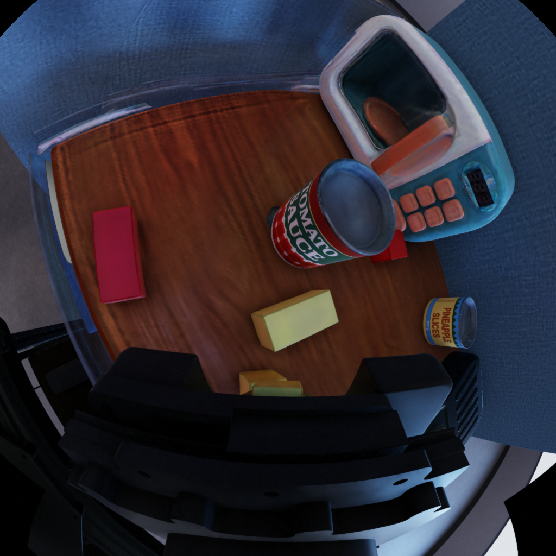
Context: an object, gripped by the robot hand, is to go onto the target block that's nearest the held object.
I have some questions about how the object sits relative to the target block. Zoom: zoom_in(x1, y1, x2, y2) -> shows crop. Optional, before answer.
zoom_in(230, 340, 330, 440)
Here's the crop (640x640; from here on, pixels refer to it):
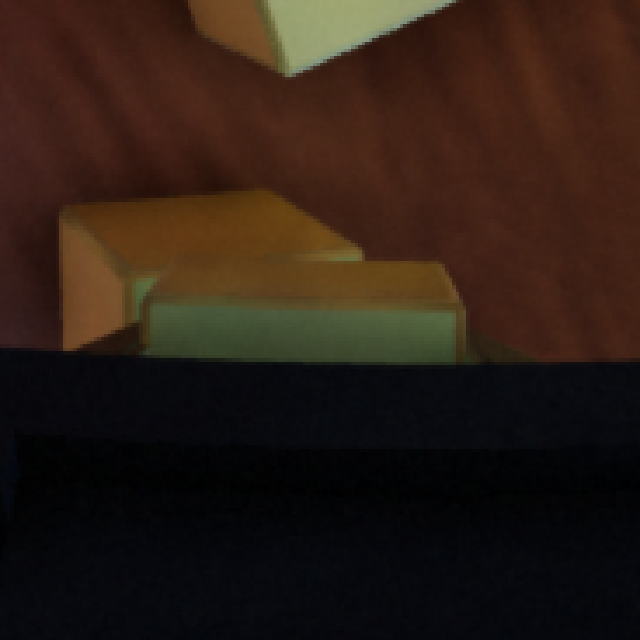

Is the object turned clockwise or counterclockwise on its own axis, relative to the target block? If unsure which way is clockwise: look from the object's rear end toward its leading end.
clockwise

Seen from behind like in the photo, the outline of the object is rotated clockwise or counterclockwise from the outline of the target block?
clockwise

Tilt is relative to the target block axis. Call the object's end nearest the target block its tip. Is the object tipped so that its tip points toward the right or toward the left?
Its tip points toward the right.

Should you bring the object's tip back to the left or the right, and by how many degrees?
The left, 23.0°

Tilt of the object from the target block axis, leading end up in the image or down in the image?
down

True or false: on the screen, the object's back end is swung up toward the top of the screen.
True

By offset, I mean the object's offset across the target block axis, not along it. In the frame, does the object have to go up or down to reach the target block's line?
It has to go down in the frame.

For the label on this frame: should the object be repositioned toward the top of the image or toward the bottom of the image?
Bottom
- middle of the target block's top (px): [249, 376]
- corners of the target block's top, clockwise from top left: [123, 271], [367, 244], [364, 467], [128, 505]
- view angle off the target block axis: 30.3°
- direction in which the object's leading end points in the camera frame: [0.00, 0.26, 0.97]

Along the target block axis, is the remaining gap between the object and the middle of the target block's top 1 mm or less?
no
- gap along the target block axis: 16.3 mm
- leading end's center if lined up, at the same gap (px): [304, 428]
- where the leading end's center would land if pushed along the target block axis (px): [250, 344]
